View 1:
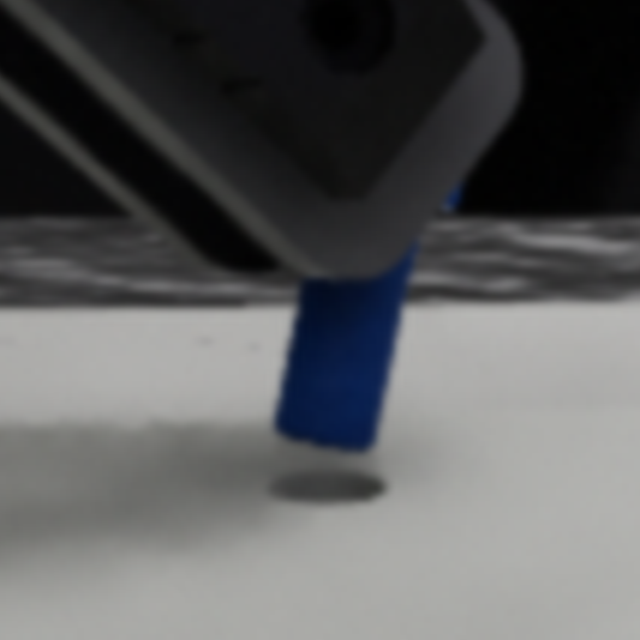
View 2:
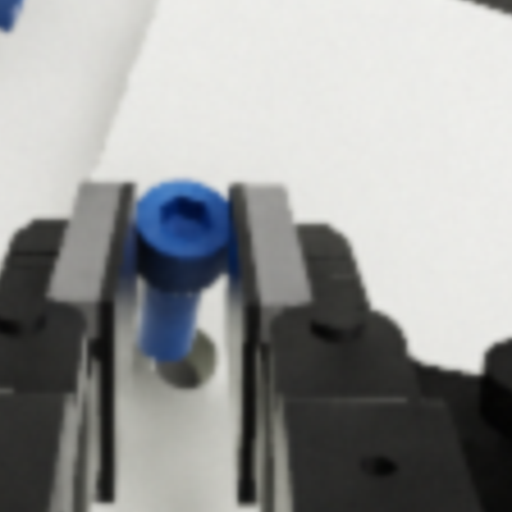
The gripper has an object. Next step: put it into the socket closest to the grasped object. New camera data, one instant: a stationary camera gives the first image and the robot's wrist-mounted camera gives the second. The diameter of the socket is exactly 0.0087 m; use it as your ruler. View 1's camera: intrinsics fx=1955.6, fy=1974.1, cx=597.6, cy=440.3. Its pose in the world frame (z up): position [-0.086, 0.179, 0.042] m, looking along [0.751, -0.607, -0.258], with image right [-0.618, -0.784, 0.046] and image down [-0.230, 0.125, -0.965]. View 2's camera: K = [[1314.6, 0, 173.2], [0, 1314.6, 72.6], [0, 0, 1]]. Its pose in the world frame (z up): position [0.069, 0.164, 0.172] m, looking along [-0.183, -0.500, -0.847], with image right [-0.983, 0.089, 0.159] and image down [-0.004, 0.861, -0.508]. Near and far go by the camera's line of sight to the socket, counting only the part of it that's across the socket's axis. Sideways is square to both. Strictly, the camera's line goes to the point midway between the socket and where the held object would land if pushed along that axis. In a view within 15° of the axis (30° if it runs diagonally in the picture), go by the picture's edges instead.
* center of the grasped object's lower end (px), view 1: (322, 441)
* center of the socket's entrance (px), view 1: (325, 484)
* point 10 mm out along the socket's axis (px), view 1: (326, 350)
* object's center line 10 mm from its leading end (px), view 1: (349, 309)
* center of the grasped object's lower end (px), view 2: (164, 340)
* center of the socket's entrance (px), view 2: (185, 356)
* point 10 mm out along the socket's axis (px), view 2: (197, 331)
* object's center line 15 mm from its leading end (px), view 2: (175, 274)
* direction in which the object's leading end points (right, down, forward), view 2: [-0.10, 0.70, 0.71]
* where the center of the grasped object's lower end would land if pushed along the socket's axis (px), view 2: (161, 345)
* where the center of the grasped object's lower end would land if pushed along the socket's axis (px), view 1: (322, 471)
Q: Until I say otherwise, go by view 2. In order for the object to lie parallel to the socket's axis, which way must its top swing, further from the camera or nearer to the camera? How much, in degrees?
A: 11° nearer
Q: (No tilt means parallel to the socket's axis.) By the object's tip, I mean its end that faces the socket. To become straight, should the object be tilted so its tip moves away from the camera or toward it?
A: It should be tilted so its tip moves away from the camera.
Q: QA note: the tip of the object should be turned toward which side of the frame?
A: Left
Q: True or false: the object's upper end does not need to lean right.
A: false
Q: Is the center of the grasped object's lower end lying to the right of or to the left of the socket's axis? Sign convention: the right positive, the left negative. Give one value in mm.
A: -3.5
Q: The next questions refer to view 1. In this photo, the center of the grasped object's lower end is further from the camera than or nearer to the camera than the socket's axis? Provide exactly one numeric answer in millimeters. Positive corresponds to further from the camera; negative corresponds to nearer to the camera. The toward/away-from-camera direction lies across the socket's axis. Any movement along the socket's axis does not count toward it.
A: 3.5
